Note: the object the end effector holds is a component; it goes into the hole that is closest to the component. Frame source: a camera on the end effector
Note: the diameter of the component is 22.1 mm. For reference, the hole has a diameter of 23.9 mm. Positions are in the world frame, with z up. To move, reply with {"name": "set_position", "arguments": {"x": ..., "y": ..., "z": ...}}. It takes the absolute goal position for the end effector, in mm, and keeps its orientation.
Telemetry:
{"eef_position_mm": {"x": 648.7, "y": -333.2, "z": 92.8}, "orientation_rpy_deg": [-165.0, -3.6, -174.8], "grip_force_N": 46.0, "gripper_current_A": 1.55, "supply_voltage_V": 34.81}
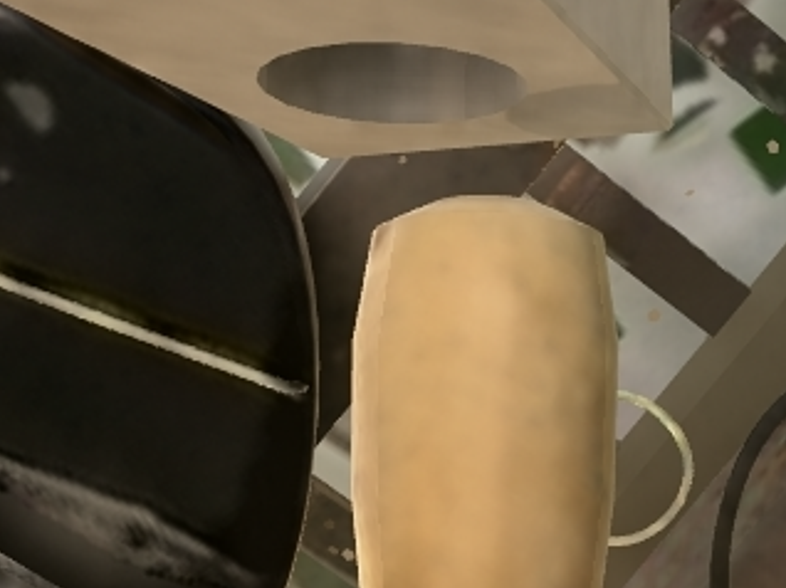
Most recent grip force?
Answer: 46.0 N
